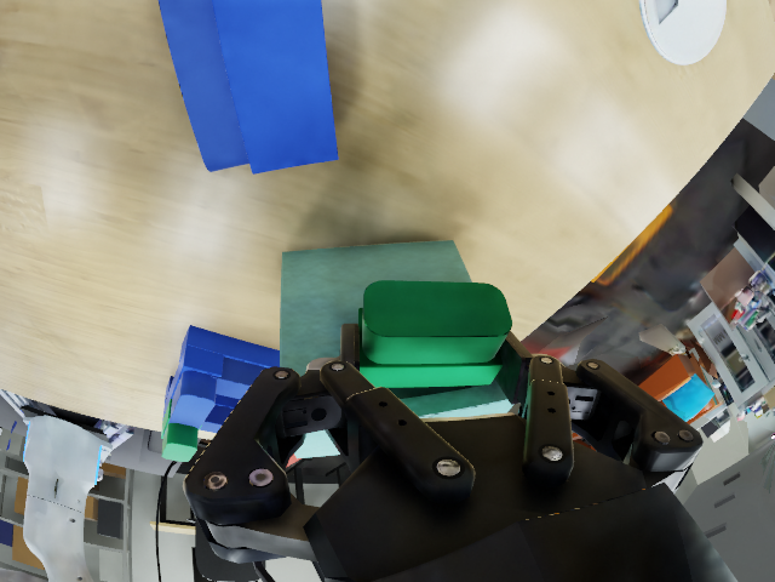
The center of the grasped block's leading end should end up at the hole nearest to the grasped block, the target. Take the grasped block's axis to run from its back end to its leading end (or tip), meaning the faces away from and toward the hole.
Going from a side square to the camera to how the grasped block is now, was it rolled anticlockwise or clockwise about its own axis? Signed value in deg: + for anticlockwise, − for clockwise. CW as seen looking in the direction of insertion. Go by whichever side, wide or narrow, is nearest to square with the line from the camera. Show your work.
Across its leading end, its midline runs from (357, 357) to (485, 356)
Square to the camera, that would run from (362, 337) to (485, 377)
So it's rolled about 21° anticlockwise
=> 21
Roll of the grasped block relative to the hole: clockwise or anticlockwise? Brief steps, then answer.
Across its leading end, its midline runs from (357, 357) to (485, 356)
Matched to the hole, that would run from (358, 365) to (483, 349)
So it's rolled about 8° clockwise
=> Clockwise
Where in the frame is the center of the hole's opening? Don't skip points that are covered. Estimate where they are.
(417, 363)
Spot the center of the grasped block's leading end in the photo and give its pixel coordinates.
(423, 357)
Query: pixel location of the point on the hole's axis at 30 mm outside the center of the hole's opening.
(427, 327)
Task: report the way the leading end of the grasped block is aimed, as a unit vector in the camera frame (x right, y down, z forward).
[-0.08, 0.65, 0.75]
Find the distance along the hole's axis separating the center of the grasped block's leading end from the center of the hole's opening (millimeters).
3.6
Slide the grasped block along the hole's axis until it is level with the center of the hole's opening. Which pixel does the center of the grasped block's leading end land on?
(422, 361)
